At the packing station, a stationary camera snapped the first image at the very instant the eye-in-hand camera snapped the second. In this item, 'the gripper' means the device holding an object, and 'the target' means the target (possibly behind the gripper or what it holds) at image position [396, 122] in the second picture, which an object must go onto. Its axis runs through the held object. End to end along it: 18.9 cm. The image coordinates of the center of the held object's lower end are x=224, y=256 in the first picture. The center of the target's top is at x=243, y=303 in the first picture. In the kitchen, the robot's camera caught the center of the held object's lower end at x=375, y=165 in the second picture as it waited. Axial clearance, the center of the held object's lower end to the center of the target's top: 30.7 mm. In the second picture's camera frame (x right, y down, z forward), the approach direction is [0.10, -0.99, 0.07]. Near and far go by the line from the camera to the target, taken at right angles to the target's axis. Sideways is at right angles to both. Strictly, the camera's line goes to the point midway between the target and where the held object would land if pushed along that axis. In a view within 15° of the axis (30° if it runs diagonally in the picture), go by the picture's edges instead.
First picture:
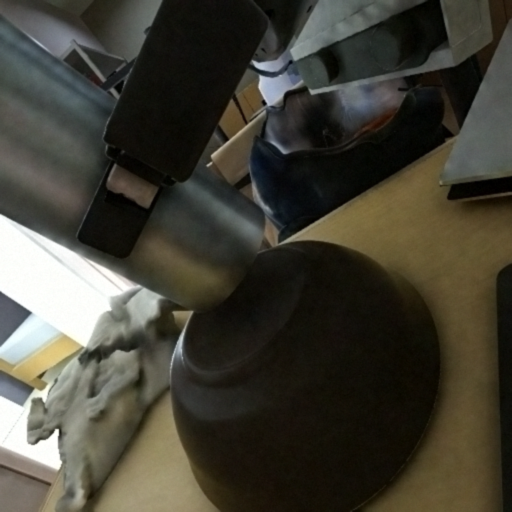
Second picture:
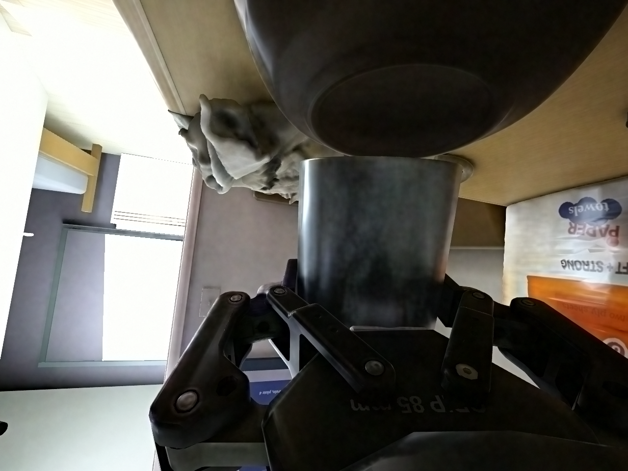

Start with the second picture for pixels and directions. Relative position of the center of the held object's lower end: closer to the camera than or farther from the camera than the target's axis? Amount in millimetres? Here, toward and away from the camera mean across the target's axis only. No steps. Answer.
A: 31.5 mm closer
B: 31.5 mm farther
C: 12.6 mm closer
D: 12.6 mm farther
C
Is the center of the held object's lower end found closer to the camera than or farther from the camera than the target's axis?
Closer
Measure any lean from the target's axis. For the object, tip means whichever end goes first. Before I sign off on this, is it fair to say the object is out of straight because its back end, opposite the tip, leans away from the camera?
Yes
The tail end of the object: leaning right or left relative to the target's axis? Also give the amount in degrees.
Left, 1.2 degrees
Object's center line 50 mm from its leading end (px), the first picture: x=156, y=214
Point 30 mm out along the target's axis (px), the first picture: x=215, y=273
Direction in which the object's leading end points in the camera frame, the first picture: [0.74, 0.49, 0.47]
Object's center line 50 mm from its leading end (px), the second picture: x=367, y=256
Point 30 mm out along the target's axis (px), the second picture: x=392, y=172
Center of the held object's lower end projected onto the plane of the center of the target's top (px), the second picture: x=380, y=110
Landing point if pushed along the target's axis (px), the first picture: x=250, y=286
